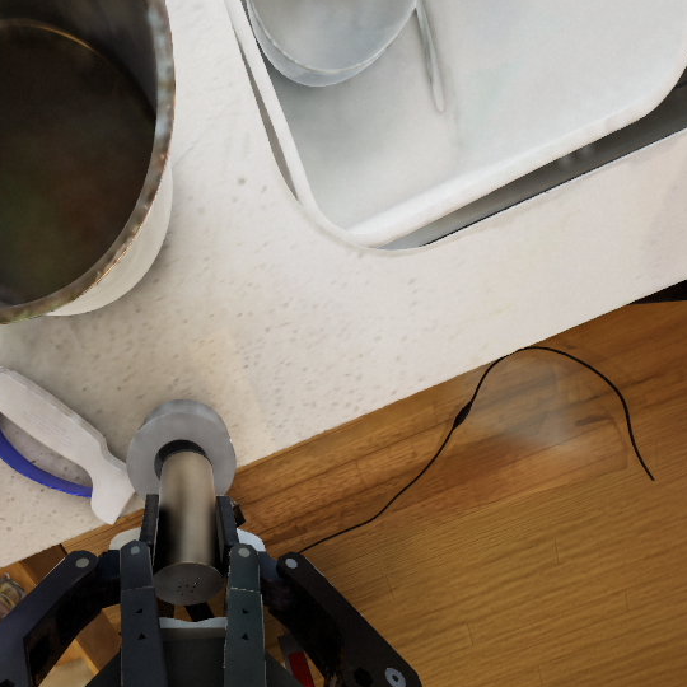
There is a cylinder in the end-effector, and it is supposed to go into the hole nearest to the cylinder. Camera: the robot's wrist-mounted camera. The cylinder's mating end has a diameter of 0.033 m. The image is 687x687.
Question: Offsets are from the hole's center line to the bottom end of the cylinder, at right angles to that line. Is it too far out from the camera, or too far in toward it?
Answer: Too far in toward the camera, 1.8 mm.
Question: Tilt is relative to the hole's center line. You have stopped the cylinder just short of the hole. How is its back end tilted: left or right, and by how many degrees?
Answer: Right, 3°
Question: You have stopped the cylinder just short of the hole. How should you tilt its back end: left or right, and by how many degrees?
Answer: Left, 3°
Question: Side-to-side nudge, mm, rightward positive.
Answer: -3.7 mm
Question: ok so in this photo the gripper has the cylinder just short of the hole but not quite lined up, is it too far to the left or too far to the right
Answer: too far to the right
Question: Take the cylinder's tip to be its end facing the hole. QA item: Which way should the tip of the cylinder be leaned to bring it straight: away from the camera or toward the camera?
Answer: The tip should be leaned 17° away from the camera.
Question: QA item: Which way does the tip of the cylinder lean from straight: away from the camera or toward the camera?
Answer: The tip leans 17° toward the camera.
